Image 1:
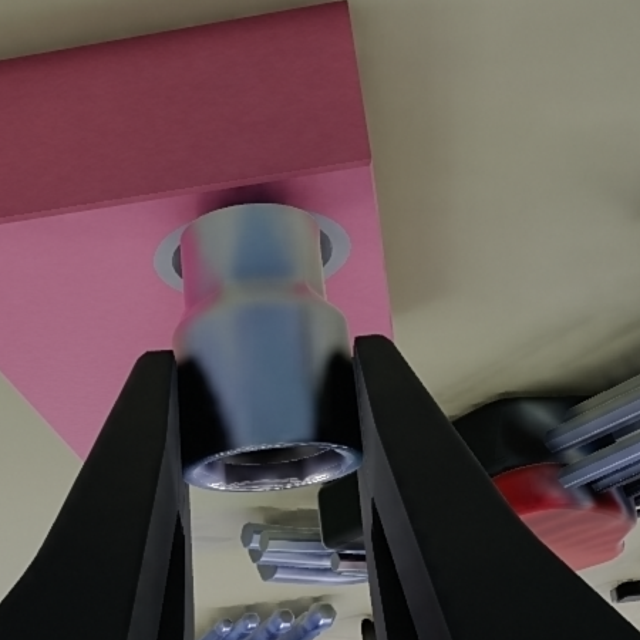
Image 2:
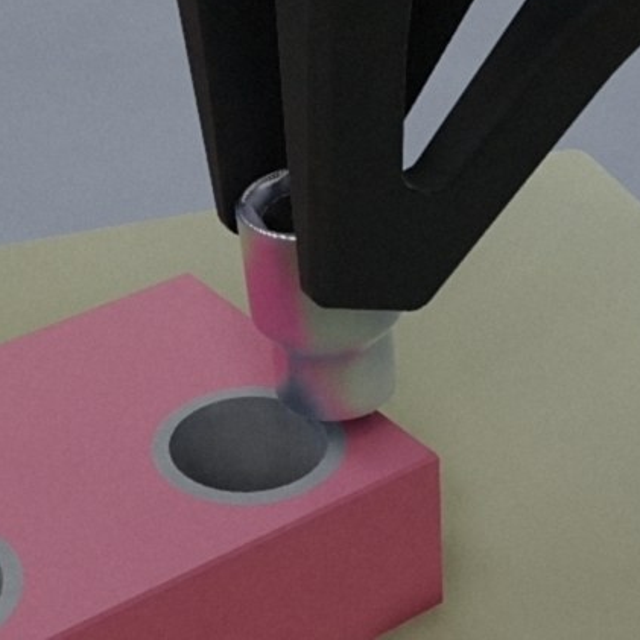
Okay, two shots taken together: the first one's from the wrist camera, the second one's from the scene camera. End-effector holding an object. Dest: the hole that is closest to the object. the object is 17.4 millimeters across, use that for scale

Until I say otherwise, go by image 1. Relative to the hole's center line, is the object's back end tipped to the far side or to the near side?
far side
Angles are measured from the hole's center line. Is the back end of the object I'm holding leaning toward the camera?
No.
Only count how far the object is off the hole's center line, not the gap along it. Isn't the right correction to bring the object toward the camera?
No
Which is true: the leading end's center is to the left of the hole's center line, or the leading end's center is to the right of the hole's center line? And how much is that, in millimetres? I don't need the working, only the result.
0.1 mm left
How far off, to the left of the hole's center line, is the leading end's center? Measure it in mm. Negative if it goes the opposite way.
0.1
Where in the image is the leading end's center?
[249, 234]
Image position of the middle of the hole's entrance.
[252, 257]
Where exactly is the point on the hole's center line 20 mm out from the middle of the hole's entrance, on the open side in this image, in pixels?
[268, 424]
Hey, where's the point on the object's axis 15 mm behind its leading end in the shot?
[263, 372]
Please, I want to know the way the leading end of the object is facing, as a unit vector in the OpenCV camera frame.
[-0.09, -0.92, 0.38]
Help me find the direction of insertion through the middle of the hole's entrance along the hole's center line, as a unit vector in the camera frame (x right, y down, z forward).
[-0.08, -0.90, 0.44]
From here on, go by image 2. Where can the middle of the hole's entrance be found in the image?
[248, 442]
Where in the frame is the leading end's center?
[336, 383]
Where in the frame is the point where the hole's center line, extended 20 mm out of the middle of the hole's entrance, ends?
[236, 290]
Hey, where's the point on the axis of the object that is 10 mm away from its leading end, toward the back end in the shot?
[327, 310]
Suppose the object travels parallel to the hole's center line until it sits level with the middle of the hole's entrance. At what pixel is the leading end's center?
[337, 409]
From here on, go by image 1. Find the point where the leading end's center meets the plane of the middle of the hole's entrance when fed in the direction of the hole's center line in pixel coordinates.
[246, 203]
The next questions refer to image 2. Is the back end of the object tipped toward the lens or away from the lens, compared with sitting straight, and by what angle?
Toward the lens, 2°
